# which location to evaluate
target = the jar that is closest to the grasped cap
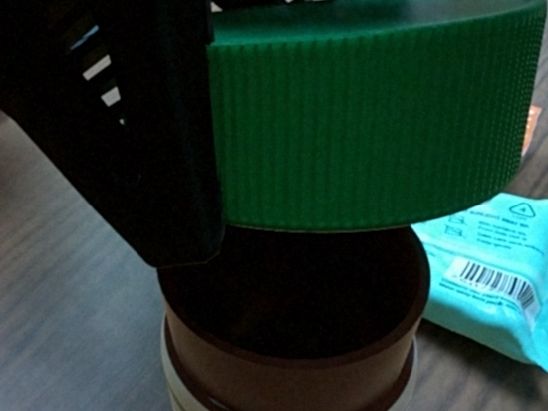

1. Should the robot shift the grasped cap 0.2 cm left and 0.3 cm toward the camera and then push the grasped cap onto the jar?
No. Tilt the grasped cap's upper end 2.2° right and 14.4° toward the camera, pivoting on its leading end. Then make that move, and guide it straight on.
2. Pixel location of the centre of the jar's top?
(285, 250)
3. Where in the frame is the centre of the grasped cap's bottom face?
(302, 148)
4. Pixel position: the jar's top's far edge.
(290, 171)
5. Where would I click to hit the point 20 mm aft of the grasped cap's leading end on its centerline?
(304, 39)
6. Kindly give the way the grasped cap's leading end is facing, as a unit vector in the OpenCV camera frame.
[0.10, 0.91, 0.41]
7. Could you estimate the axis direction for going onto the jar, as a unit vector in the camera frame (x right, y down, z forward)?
[0.13, 0.77, 0.62]
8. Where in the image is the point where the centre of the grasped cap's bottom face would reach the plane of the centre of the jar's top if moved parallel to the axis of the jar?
(296, 243)
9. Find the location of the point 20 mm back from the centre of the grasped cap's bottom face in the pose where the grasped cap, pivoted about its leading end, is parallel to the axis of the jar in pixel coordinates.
(309, 47)
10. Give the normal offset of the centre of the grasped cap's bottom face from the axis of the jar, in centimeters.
0.4 cm
